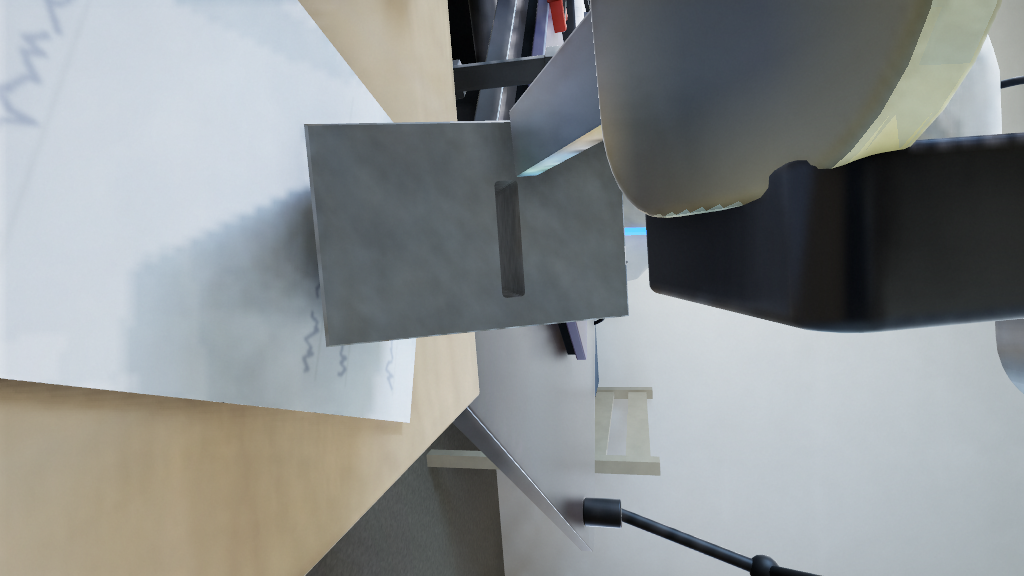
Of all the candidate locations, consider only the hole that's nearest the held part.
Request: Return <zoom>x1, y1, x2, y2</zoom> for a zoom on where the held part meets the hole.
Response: <zoom>330, 0, 790, 460</zoom>
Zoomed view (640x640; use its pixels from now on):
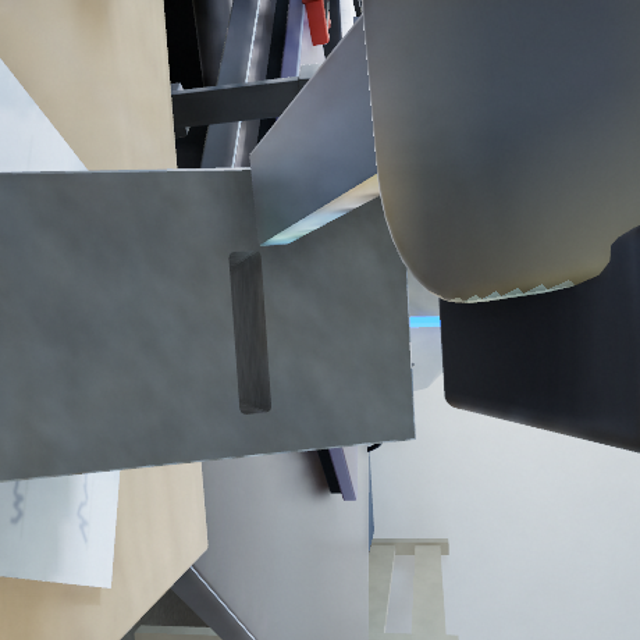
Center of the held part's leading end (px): [269, 199]
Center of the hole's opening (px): [250, 333]
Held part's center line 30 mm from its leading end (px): [404, 81]
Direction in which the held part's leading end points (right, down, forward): [-0.21, -0.07, 0.97]
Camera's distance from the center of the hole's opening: 9.4 cm
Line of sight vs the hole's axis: 12°
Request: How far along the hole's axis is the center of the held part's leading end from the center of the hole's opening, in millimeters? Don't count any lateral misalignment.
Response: Hard to tell from nearly end-on: about 22 to 33 mm. A look from the side would settle it.
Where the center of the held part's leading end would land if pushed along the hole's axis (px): [222, 243]
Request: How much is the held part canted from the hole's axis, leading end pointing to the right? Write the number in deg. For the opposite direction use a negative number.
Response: 0
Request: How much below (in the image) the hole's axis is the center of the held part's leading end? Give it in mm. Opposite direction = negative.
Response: -11.7
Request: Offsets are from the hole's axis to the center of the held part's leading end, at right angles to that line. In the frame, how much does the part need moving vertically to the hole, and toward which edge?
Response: 11.7 mm, toward the bottom edge
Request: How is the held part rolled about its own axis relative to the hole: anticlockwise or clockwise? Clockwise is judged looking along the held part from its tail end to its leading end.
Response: Anticlockwise
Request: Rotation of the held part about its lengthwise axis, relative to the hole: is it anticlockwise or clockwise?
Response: Anticlockwise
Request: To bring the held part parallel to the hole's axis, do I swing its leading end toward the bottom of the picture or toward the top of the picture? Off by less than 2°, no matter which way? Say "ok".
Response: ok
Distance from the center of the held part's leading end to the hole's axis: 12.3 mm
